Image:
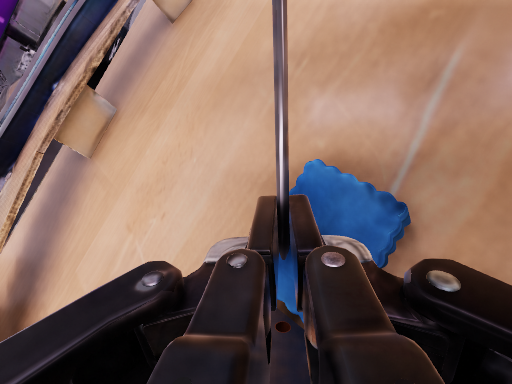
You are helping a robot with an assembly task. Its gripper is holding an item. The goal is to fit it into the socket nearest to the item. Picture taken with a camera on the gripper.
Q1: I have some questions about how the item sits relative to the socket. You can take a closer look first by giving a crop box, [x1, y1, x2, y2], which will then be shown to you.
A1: [210, 140, 410, 340]
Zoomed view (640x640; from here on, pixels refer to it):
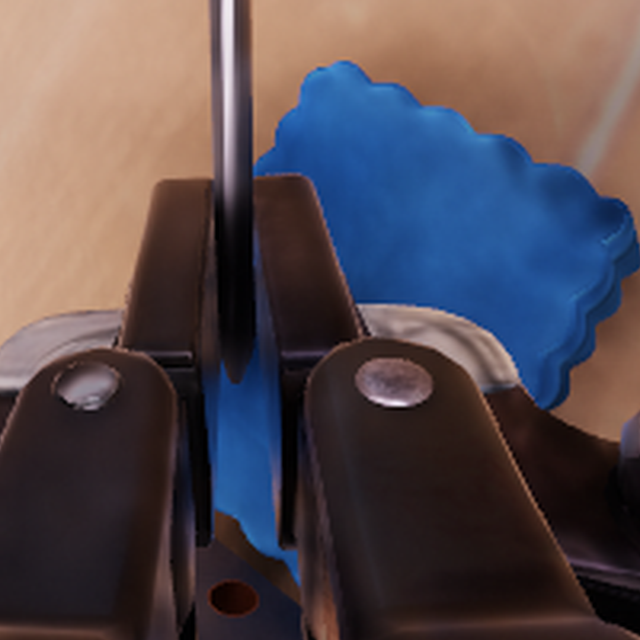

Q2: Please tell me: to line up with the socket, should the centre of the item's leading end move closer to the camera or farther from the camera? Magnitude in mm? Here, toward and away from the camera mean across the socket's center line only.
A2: 2.0 mm farther

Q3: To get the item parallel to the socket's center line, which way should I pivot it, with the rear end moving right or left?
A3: right

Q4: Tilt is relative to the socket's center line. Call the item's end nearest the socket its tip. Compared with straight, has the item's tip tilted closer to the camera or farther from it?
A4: Farther from the camera.

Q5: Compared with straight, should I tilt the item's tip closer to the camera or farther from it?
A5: Closer to the camera.
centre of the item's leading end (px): (236, 380)
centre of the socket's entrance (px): (233, 598)
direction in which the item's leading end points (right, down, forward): [0.06, 0.96, 0.26]
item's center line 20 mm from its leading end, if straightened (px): (239, 221)
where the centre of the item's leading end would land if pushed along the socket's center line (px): (231, 609)
